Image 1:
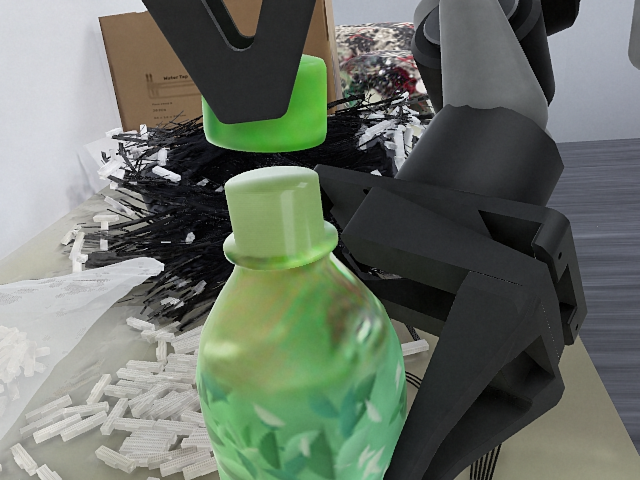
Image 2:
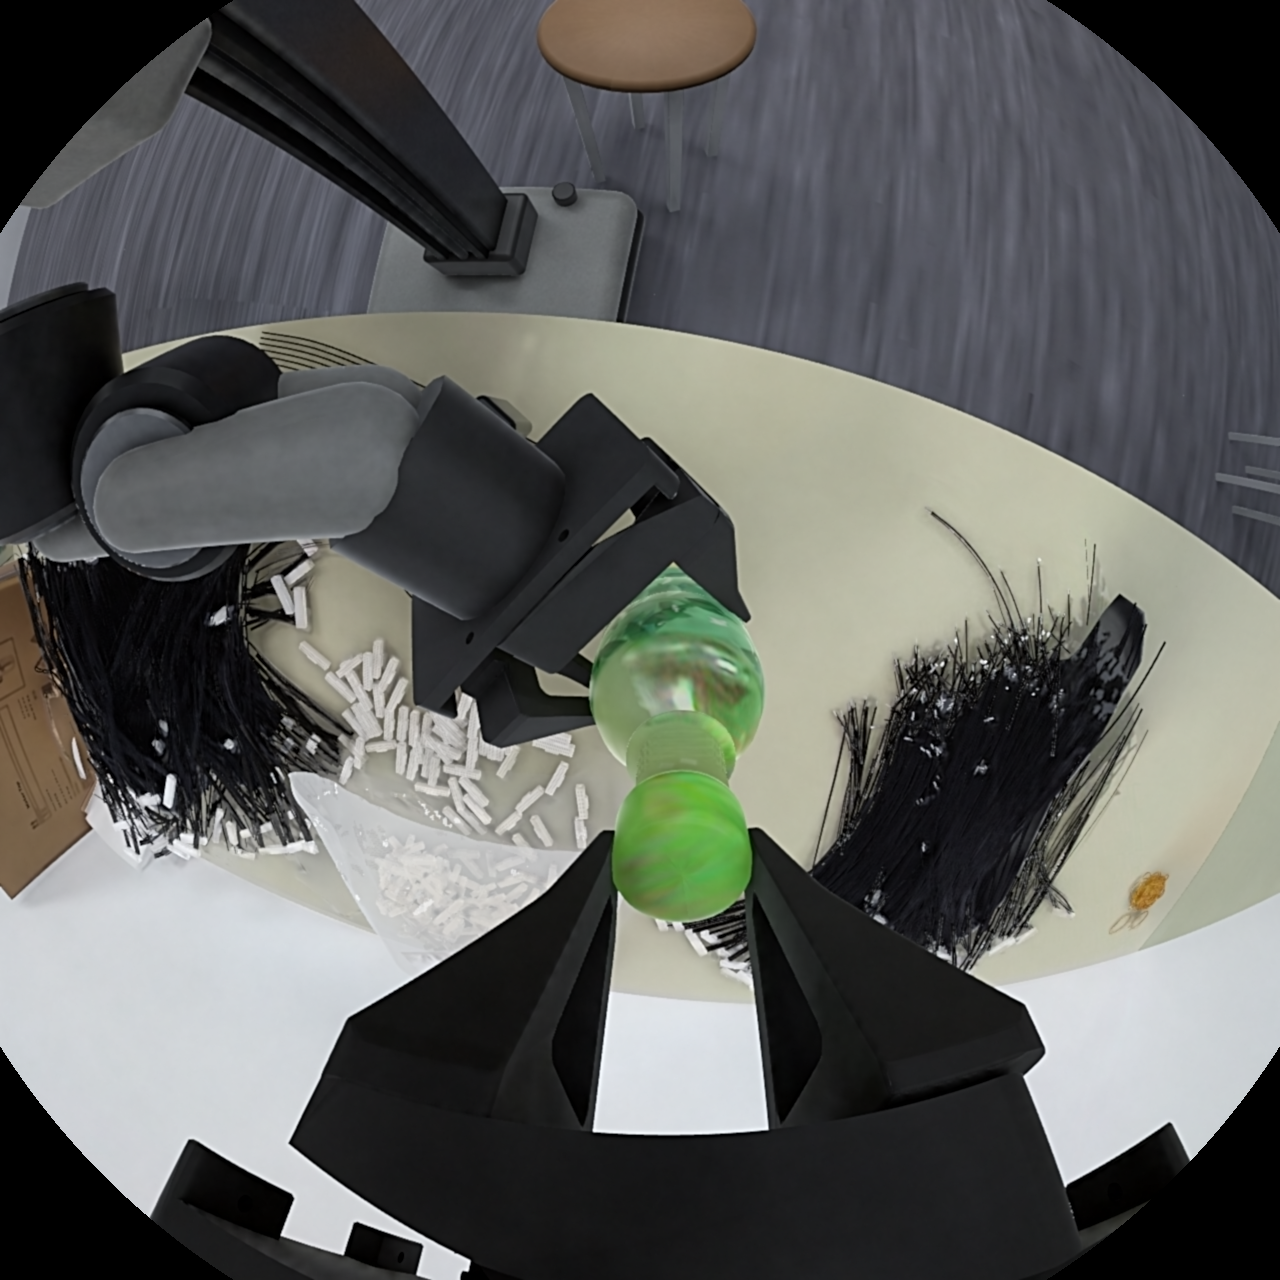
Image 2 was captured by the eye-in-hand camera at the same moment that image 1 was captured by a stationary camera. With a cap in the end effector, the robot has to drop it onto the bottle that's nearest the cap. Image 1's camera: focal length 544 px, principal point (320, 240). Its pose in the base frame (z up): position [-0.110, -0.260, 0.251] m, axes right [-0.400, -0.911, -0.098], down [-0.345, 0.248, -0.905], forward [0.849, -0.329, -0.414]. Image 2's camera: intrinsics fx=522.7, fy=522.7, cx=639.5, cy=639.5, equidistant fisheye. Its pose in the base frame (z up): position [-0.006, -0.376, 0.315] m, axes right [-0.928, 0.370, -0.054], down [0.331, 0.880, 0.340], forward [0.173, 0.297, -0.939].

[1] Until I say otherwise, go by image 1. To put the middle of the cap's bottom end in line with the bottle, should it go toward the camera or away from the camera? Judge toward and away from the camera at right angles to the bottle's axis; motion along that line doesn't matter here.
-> toward
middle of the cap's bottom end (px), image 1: (266, 136)
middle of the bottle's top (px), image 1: (271, 180)
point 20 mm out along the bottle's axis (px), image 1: (260, 101)
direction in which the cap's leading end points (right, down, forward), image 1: [-0.03, 0.91, 0.41]
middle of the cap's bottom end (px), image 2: (680, 824)
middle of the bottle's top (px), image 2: (682, 797)
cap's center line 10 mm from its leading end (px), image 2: (681, 848)
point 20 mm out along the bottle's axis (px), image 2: (683, 850)
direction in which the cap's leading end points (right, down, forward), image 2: [0.05, -0.22, 0.98]
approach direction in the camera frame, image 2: [0.05, -0.34, 0.94]
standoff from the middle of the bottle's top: 11.2 mm
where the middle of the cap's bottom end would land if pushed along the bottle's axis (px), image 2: (679, 796)
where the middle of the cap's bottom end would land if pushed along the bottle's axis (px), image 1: (272, 179)
